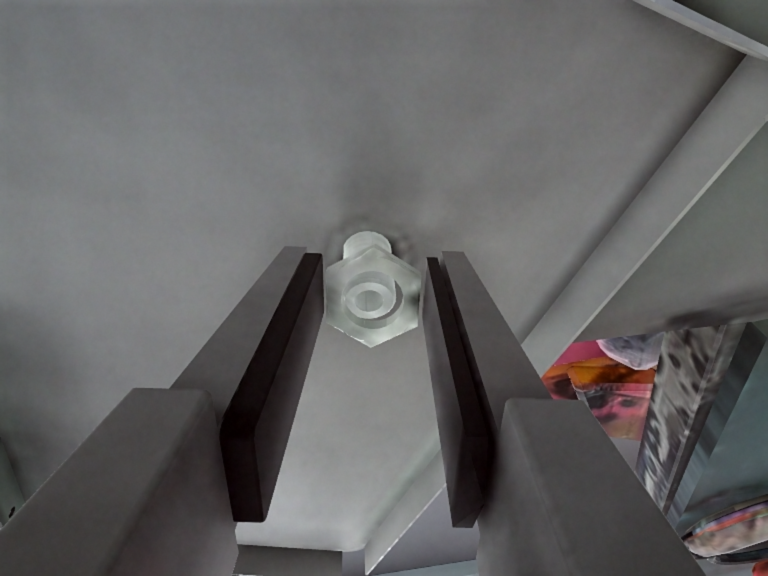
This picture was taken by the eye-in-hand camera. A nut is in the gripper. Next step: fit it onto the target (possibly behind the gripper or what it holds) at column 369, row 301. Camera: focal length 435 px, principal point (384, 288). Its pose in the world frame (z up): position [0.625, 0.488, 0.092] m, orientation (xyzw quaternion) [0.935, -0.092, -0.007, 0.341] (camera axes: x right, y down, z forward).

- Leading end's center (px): (373, 293)
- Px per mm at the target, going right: 5.0
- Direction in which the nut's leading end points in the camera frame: [0.02, -0.35, 0.93]
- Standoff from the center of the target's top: 3.1 mm

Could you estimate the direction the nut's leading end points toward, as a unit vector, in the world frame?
[0.01, -0.33, -0.94]

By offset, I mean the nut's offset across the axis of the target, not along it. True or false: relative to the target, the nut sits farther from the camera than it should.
False

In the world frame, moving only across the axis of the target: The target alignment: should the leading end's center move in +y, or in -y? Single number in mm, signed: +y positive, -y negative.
-4.5

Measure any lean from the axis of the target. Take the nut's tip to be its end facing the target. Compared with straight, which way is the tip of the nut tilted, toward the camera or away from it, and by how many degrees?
Away from the camera, 19°

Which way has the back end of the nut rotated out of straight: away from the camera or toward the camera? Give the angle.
Toward the camera, 19°

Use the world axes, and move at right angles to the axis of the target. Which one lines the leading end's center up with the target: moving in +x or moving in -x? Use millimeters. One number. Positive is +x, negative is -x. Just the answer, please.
-1.6

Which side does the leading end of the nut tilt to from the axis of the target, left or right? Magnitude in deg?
Right, 4 deg

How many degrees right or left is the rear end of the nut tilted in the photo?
4° left.

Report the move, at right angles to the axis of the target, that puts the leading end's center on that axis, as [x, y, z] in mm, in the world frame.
[-1.6, -4.5, 0.0]
